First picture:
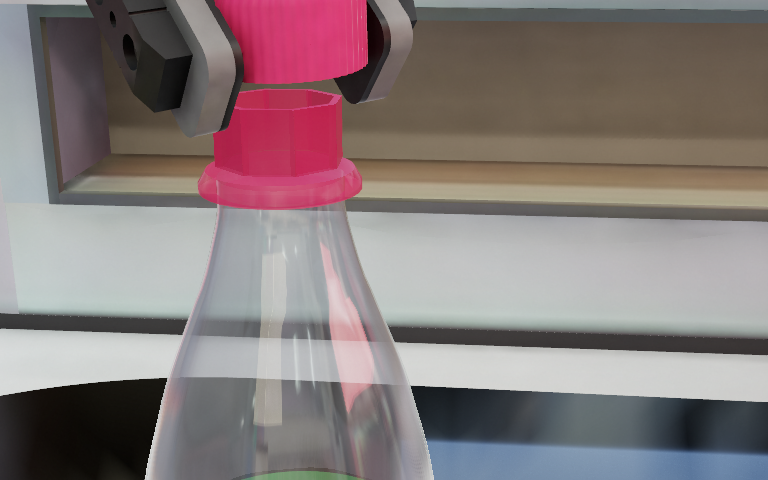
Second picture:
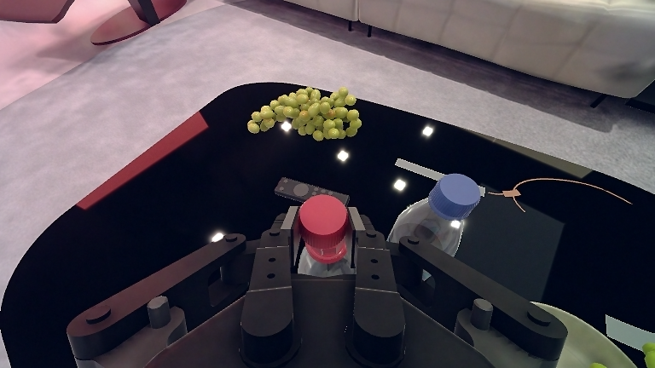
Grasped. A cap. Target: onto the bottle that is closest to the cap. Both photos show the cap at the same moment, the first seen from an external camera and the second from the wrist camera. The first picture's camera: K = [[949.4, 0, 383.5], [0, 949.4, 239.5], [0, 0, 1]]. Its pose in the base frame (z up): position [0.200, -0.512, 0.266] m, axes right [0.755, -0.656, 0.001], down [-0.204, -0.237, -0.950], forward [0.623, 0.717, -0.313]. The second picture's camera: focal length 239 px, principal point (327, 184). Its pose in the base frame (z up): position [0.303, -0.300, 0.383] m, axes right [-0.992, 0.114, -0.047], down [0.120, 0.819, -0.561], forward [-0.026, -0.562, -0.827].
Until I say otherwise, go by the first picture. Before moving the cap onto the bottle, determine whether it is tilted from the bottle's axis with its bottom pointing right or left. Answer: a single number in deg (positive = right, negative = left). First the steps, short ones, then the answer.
Bottom at (287, 63)
10 mm back along its center line: (283, 10)
If it were straight, that would be at (285, 9)
The difference has a component of 1.8 px left
At about 5.44 px/mm, that's 1.8 / 5.44 = 0.3 mm
Its upper end leans asin(0.3 / 10) = 2° that way, so its bottom points right
Final answer: 2
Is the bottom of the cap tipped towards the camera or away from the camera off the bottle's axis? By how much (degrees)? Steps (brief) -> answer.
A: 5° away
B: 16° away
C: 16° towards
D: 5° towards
If it were straight, the cap would be seen about 82° from end-on
It's seen about 77° from end-on
Its upper end leans 82 - 77 = 5° towards the camera, so its bottom points away from the camera
Final answer: A
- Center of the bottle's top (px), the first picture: (277, 98)
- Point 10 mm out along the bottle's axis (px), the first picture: (276, 45)
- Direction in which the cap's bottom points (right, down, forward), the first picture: [0.02, 0.92, 0.40]
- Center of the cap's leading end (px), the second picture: (322, 226)
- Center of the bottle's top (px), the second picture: (326, 231)
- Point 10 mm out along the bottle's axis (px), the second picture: (325, 225)
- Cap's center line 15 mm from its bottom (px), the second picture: (323, 214)
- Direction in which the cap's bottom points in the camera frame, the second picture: [-0.02, 0.61, 0.79]
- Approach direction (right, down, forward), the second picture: [0.05, 0.56, 0.83]
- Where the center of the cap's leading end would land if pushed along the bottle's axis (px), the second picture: (323, 230)
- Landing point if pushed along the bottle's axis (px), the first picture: (288, 98)
